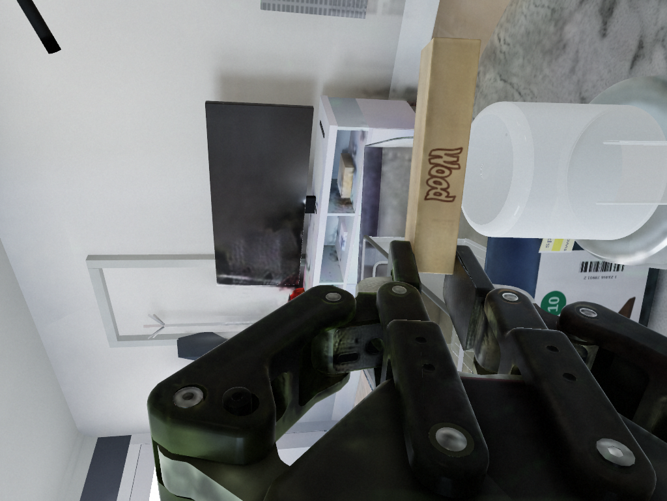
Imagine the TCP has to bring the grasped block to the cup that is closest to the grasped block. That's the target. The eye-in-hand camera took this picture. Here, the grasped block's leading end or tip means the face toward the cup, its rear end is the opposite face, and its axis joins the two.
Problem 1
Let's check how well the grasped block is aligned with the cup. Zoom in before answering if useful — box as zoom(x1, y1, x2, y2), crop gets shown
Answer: zoom(250, 0, 640, 390)
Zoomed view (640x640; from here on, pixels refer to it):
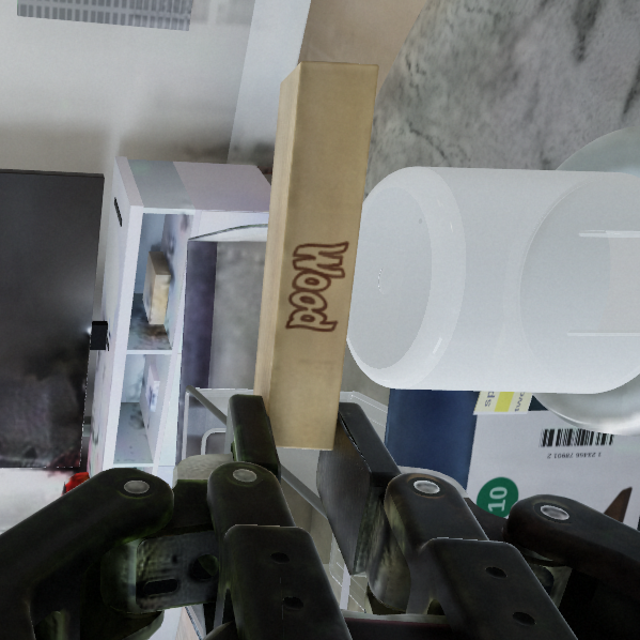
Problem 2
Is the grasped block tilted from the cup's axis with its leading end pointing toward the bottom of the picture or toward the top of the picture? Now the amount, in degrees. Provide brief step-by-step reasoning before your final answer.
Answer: Leading end at [340, 265]
10 mm back along its center line: [293, 263]
If it were straight, that would be at [296, 264]
The difference has a component of 0.8 px toward the top of the picture
At about 4.87 px/mm, that's 0.8 / 4.87 = 0.2 mm
Its rear end leans asin(0.2 / 10) = 1° that way, so its leading end points toward the bottom of the picture
Final answer: down, 1°
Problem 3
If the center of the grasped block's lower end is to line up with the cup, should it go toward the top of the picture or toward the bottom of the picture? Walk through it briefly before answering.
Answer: Leading end at [340, 265], cup at [381, 279]
Gap along the axis ≈ 5.8 mm
Pushed straight on, it lands at [366, 266]
Its miss has a component of 12.3 px toward the top of the picture
Scale that way ≈ 4.91 px/mm
Offset = 12.3 / 4.91 = 2.5 mm
Final answer: down
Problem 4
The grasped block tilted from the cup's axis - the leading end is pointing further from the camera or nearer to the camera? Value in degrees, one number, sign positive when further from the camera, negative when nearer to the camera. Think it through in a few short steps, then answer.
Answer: Leading end at [340, 265]
10 mm back along its center line: [293, 263]
If it were straight, that would be at [296, 264]
The difference has a component of 3.5 px further from the camera
At about 1.8 px/mm, that's 3.5 / 1.8 = 1.9 mm
Its rear end leans asin(1.9 / 10) = 11° that way, so its leading end points nearer to the camera
Final answer: -11
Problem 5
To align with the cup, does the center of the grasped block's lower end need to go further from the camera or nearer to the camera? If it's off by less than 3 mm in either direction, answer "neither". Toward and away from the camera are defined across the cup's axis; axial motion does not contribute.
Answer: nearer
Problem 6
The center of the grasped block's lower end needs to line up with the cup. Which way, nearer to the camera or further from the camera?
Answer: nearer
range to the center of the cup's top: 16.2 cm
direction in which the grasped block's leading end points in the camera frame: [1.00, 0.05, -0.02]
